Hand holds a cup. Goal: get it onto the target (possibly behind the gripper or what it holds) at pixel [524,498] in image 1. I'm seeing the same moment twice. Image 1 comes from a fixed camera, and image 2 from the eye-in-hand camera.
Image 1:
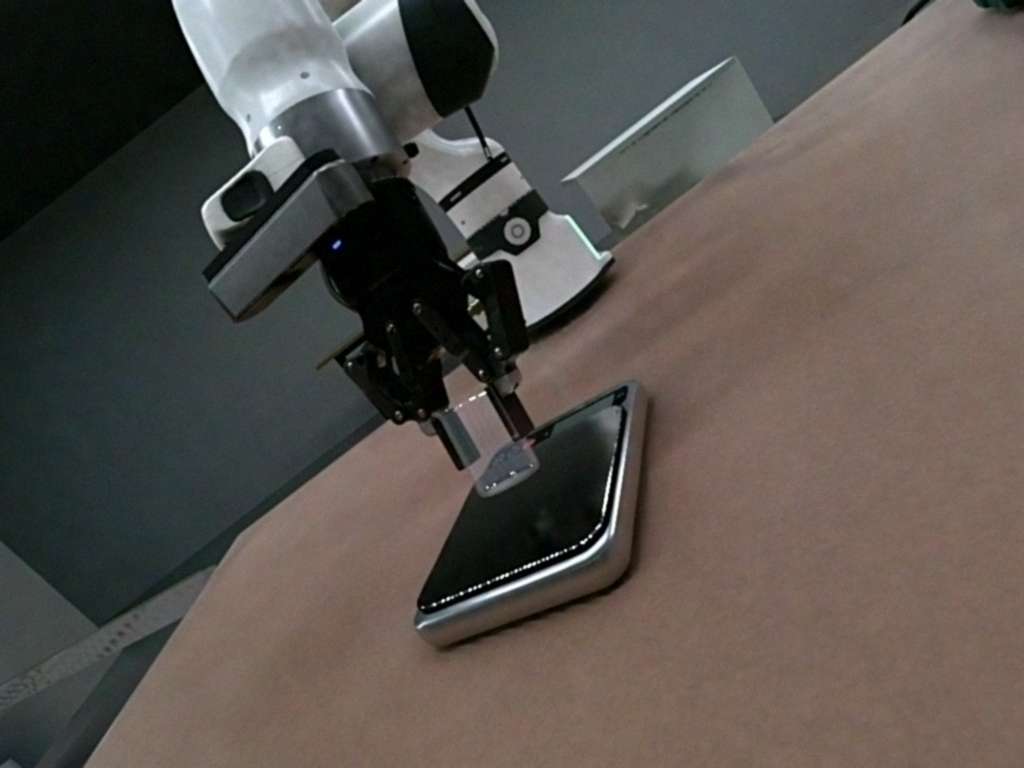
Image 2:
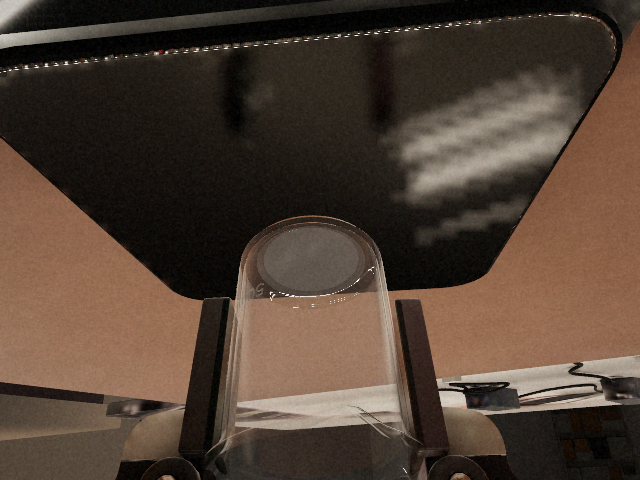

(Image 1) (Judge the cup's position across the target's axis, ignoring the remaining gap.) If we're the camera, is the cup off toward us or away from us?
away from us
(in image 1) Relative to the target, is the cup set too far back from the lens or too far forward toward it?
Too far back from the lens, 0.9 mm.
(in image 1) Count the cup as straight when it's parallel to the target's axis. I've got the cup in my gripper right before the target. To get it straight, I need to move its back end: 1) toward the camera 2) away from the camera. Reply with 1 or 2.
1
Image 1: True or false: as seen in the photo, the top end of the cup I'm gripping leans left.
False
